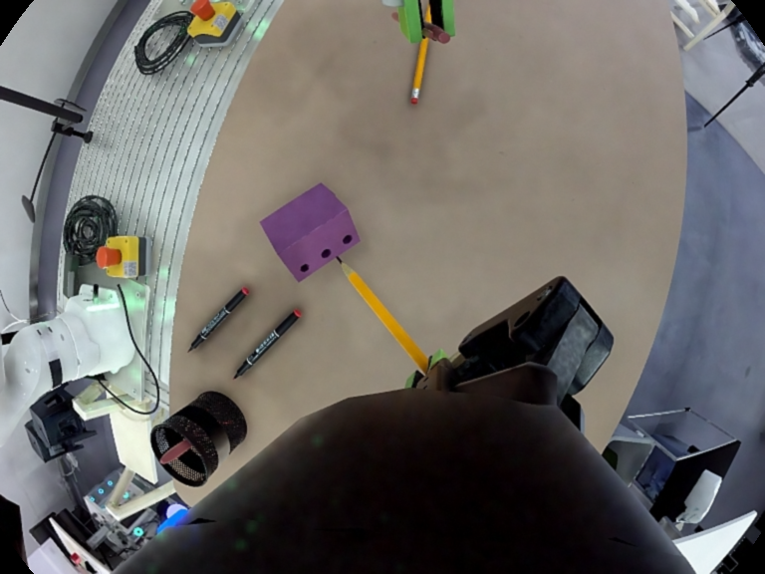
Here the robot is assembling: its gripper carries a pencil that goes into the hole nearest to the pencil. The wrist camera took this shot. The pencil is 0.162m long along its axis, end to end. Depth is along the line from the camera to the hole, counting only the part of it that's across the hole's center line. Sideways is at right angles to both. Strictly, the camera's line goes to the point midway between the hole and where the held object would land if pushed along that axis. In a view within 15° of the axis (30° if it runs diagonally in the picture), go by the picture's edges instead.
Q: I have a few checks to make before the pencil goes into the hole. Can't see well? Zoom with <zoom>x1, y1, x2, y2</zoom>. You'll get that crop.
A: <zoom>290, 200, 390, 300</zoom>
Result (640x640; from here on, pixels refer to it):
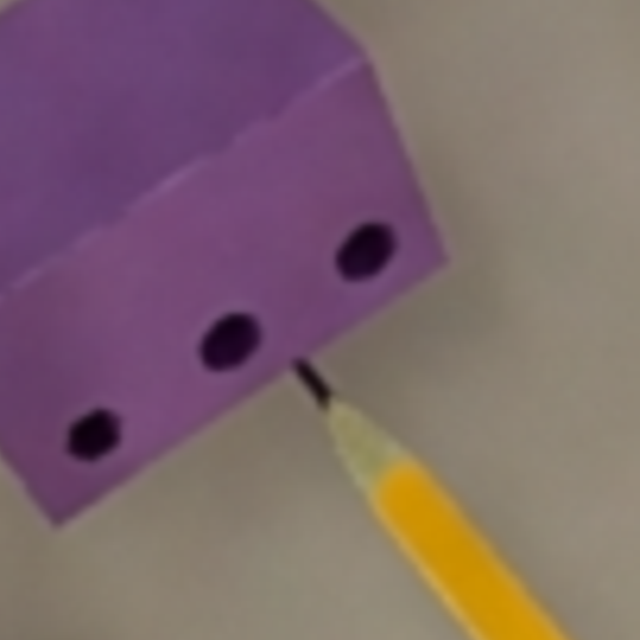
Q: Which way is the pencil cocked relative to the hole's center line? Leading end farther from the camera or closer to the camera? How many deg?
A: Farther, 1°
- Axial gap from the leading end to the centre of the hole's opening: 8.1 mm
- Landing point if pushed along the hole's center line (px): [267, 324]
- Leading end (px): [296, 361]
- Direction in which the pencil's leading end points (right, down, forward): [-0.55, -0.62, 0.56]
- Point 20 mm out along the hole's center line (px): [304, 438]
